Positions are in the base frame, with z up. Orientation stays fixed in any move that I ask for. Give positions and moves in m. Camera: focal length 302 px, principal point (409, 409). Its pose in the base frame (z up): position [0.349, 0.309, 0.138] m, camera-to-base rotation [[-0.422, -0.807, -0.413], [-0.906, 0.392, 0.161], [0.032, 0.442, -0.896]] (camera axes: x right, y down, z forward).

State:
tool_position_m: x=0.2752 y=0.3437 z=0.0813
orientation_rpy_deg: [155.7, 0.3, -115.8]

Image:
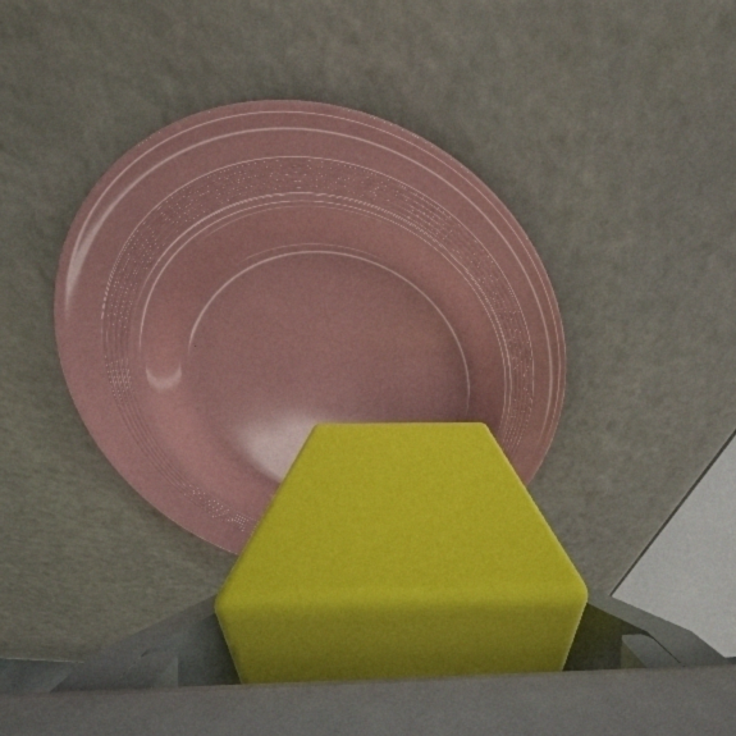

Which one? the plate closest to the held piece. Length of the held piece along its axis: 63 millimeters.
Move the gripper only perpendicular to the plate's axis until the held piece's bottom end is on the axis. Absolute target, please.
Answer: x=0.3057 y=0.3636 z=0.0813
